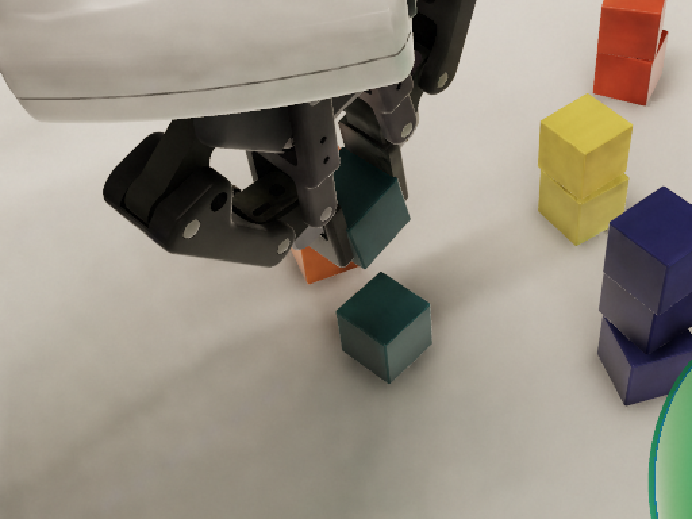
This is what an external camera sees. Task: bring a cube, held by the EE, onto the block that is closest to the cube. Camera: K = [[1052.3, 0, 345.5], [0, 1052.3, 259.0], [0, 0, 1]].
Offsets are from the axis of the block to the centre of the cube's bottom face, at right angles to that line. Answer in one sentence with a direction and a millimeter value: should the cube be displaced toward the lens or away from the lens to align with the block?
It should be displaced 9 mm toward the lens.
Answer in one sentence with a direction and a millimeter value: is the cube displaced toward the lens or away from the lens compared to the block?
It is displaced 9 mm away from the lens.
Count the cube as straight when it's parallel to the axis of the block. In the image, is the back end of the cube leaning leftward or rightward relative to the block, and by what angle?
Leftward, 9°
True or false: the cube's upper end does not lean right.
true
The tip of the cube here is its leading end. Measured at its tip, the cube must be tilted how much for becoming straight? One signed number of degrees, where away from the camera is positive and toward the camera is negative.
-8°
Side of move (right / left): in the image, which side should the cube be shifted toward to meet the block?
Right
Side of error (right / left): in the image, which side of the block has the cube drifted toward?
Left
